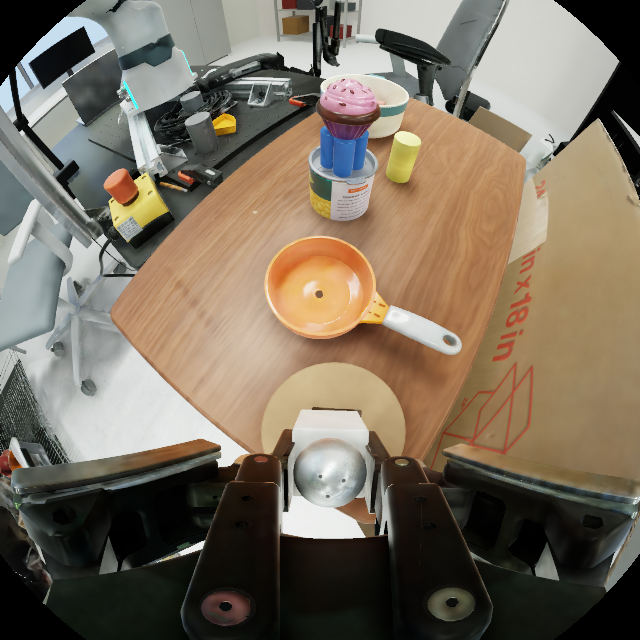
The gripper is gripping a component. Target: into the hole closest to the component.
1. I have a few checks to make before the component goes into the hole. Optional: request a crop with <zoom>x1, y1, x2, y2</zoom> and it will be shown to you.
<zoom>260, 360, 400, 500</zoom>
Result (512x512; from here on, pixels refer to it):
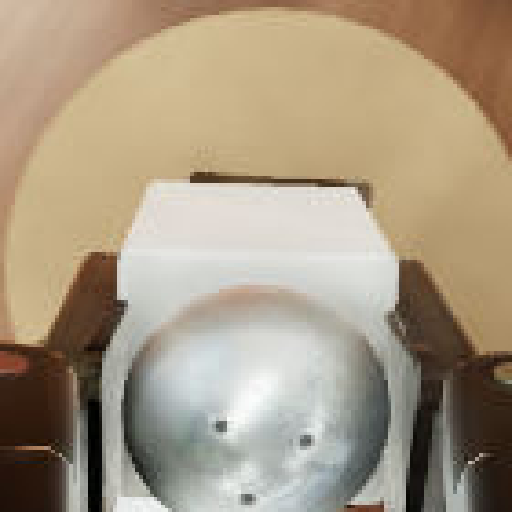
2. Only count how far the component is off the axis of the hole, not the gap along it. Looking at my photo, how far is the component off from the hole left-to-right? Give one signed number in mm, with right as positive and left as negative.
-4.8 mm
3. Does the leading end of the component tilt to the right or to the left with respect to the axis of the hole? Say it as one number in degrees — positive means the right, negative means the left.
+1
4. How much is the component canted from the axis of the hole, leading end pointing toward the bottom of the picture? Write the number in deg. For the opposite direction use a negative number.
-5
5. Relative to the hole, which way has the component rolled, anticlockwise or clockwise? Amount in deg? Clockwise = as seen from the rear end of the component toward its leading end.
2° anticlockwise
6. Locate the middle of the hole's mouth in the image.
[271, 270]
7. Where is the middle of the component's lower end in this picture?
[249, 287]
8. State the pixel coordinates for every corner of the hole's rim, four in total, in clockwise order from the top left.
[183, 170], [372, 181], [359, 367], [169, 356]
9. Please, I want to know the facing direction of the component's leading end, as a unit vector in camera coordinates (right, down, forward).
[0.02, 0.24, 0.97]
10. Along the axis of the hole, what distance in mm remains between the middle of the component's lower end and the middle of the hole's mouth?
Can't tell exactly when looking along the axis: probably 17 to 37 mm. A look from the side would settle it.
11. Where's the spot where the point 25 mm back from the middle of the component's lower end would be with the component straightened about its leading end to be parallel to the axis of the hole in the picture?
[254, 306]
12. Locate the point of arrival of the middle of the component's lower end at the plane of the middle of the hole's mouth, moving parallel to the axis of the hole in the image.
[246, 273]
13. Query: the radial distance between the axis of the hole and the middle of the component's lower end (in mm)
4.8
